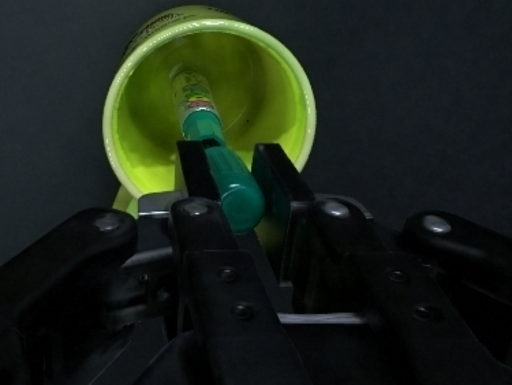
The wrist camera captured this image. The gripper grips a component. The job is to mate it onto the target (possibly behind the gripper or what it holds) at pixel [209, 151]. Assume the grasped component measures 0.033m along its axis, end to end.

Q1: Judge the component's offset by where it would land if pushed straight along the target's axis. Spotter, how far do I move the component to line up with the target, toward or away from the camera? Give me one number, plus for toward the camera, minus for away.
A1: -4.5 mm

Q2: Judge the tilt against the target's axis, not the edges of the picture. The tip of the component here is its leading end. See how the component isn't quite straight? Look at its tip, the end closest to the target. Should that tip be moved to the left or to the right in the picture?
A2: Right

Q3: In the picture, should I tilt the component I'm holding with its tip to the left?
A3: No

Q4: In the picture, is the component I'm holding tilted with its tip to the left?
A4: Yes

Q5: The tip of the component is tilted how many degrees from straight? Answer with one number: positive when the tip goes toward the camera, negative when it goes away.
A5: -3°

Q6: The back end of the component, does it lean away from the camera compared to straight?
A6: No

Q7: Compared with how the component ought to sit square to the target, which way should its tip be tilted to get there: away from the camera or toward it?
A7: Toward it
